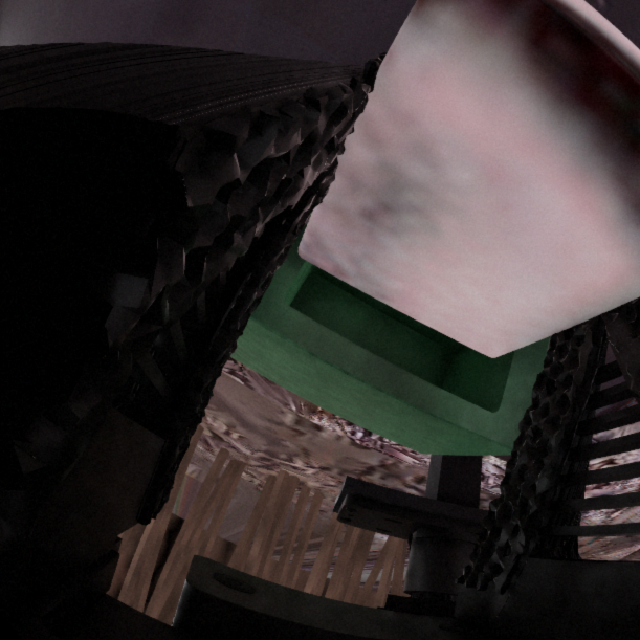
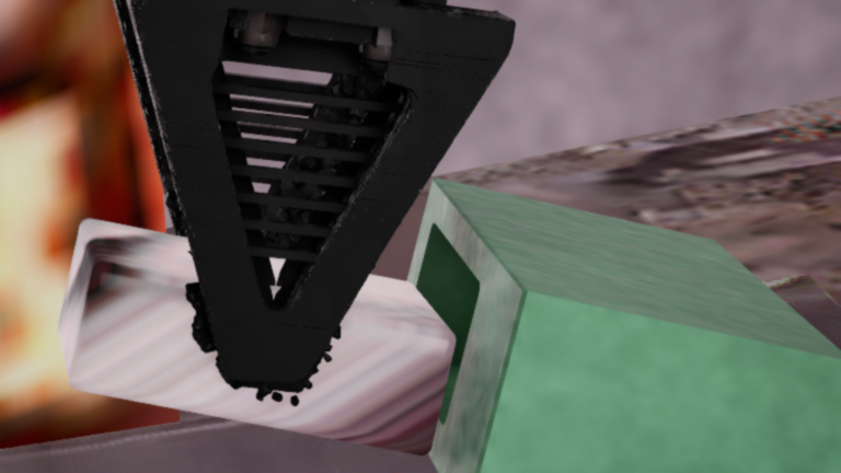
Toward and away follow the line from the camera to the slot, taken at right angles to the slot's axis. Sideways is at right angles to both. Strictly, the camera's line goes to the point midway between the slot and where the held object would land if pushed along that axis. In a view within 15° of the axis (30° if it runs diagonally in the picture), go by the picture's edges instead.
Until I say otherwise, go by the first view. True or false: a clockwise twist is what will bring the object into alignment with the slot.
True
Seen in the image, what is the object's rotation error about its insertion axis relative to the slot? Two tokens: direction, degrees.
anticlockwise 3
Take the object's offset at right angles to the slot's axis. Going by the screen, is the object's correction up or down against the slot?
The correction is down on the screen.
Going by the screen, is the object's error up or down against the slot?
The error is up on the screen.
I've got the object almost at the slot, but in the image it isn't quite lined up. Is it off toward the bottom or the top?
top
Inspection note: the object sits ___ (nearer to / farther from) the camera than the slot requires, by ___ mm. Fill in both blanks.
Farther from, 6 mm
